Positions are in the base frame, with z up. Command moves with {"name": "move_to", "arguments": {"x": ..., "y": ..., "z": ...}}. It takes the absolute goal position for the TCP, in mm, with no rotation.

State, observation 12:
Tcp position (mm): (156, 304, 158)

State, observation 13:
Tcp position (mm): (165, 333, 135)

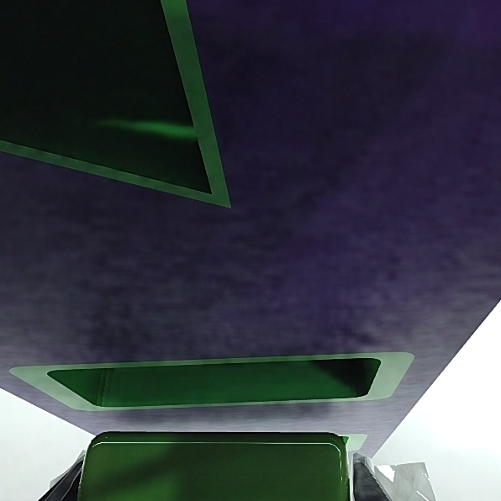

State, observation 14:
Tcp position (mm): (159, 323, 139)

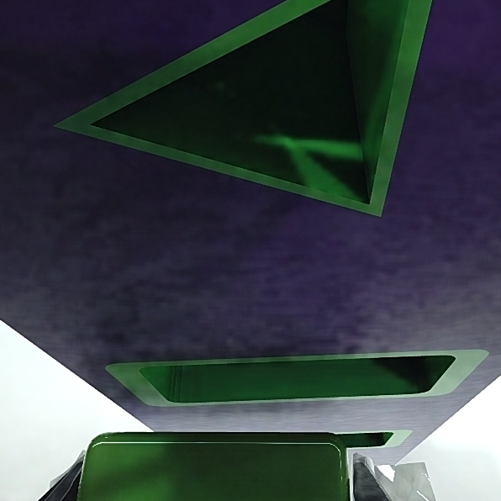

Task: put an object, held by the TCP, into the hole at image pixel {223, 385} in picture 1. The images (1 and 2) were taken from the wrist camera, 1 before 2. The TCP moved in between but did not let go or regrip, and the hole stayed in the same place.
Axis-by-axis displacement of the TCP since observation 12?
(3, 19, -19)
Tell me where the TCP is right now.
(159, 323, 139)
